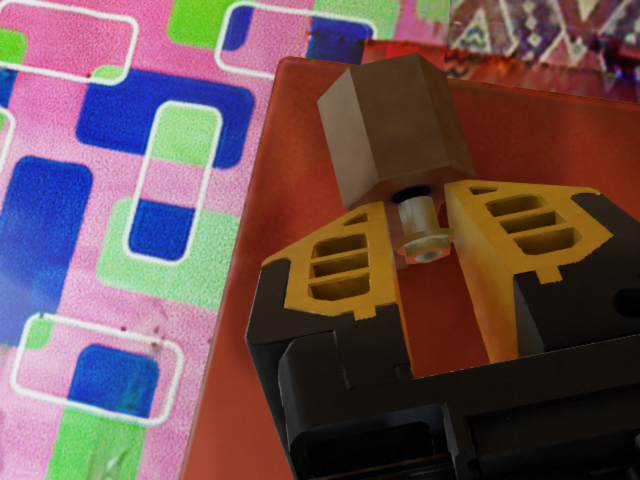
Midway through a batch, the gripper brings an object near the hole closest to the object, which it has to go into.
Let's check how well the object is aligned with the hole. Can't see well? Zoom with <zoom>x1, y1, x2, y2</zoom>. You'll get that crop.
<zoom>340, 150, 460, 270</zoom>
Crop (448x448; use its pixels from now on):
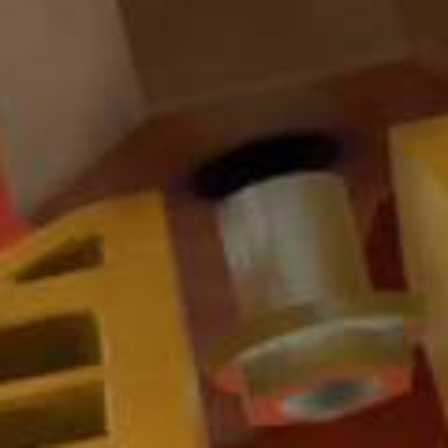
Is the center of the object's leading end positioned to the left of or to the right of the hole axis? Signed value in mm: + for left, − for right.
0
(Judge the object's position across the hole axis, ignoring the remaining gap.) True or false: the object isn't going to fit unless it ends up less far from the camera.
False
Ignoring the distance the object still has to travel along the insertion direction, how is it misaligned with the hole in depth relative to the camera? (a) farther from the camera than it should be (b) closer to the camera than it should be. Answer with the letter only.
b
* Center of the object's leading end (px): [279, 197]
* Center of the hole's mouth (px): [265, 167]
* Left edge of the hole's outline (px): [186, 189]
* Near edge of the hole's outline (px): [257, 141]
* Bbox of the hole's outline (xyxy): [186, 133, 343, 200]
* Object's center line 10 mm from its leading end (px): [319, 350]
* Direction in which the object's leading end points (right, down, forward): [-0.21, -0.93, 0.30]
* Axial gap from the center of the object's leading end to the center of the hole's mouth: 3 mm
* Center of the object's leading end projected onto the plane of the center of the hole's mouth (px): [267, 152]
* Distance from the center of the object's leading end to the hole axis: 3 mm
